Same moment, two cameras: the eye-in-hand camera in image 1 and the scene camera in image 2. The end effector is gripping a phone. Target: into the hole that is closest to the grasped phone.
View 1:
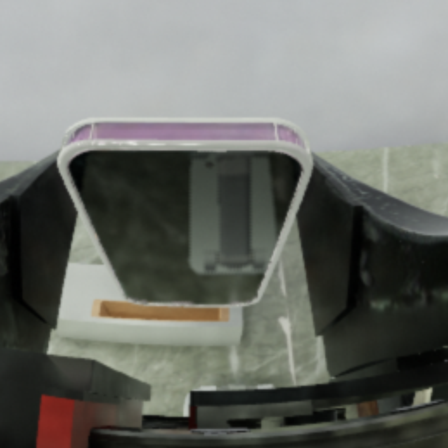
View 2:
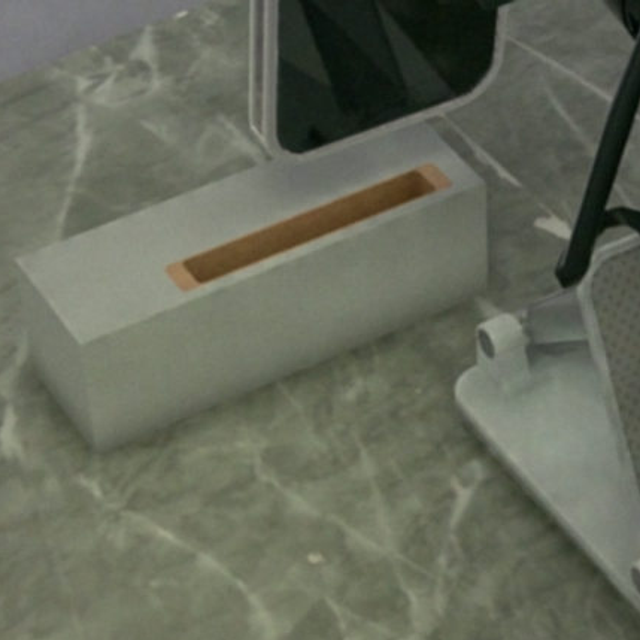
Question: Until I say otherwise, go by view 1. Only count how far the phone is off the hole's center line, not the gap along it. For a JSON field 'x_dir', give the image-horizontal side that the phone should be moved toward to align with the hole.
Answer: left
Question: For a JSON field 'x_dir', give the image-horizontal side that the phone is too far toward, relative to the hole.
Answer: right
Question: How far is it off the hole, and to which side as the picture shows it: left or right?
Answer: 20 mm to the right
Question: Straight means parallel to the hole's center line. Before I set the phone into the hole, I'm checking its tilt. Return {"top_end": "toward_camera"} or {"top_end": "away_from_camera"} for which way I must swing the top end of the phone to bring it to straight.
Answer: {"top_end": "away_from_camera"}
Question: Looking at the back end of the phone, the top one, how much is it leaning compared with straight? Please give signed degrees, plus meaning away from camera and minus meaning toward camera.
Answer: -6°
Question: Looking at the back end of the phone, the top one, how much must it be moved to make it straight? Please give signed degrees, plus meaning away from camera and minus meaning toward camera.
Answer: +6°
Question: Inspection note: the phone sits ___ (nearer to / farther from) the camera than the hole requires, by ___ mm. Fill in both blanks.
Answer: Nearer to, 7 mm
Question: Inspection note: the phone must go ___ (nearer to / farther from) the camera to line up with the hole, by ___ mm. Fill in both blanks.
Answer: Farther from, 7 mm
